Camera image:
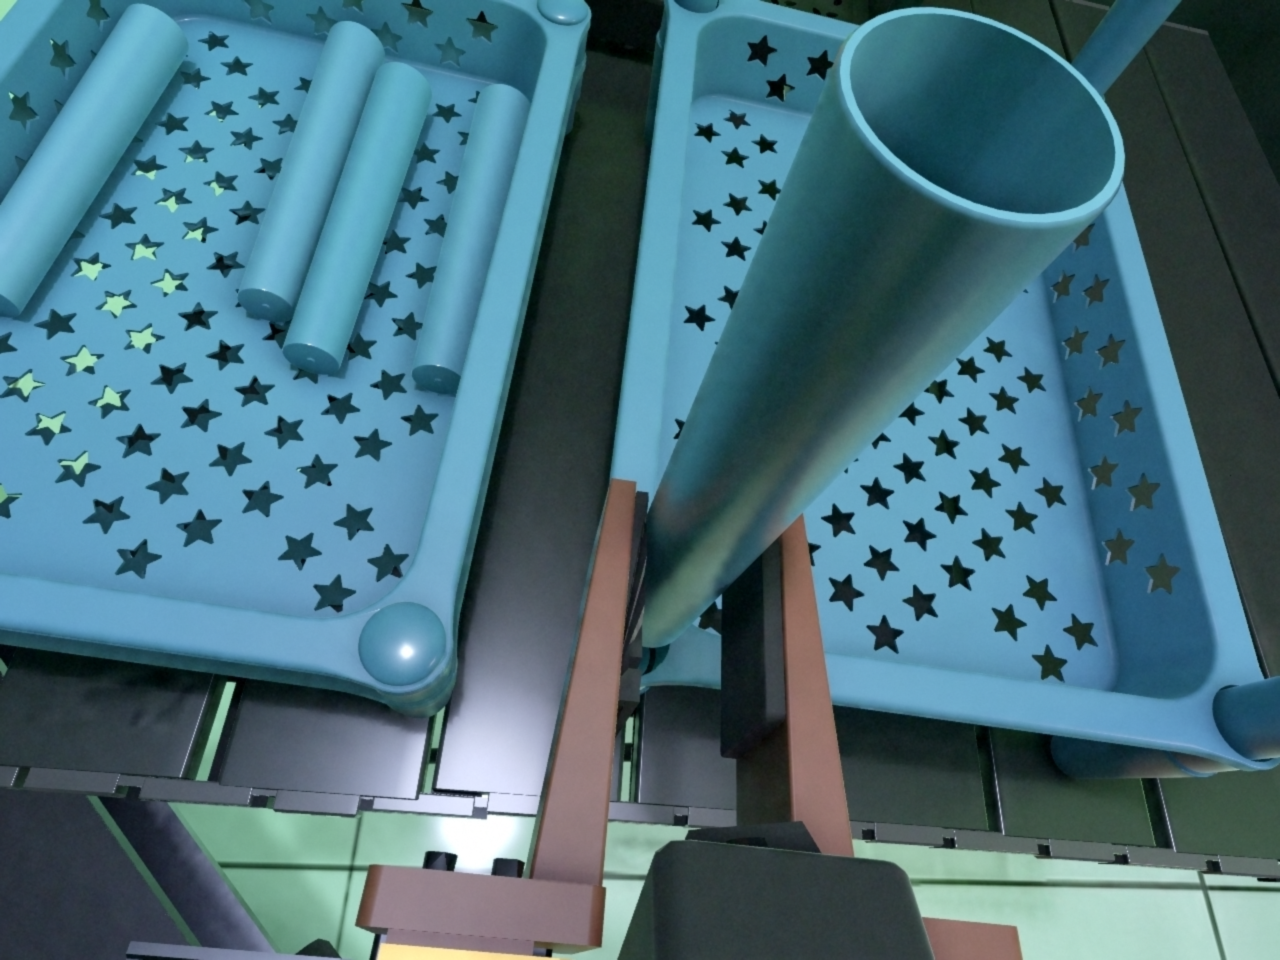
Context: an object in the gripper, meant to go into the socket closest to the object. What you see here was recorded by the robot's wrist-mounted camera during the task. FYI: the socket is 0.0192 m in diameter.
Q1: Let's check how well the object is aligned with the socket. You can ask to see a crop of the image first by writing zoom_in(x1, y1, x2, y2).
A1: zoom_in(520, 450, 800, 730)
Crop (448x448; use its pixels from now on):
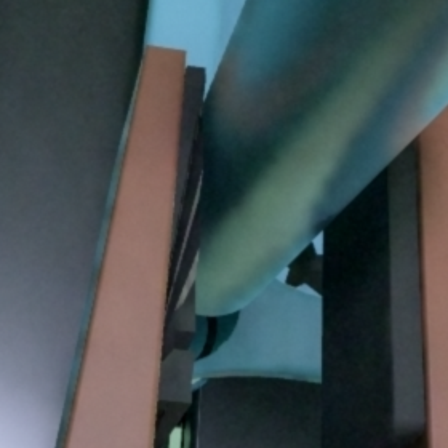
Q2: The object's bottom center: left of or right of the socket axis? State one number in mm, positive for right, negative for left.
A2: +2.2
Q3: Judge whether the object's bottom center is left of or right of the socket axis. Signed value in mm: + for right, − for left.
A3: +2.2
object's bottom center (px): x=207, y=256
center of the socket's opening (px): x=176, y=296
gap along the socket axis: 13.1 mm
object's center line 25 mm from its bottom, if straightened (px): x=245, y=197
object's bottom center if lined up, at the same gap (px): x=191, y=272
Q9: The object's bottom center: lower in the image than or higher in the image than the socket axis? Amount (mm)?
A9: higher, 2.5 mm
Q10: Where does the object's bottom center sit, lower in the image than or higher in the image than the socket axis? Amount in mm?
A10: higher, 2.5 mm
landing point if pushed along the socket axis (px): x=191, y=280
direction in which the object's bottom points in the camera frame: [-0.17, 0.42, 0.89]
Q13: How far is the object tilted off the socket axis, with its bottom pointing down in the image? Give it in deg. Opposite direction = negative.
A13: -1
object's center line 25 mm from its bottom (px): x=244, y=200
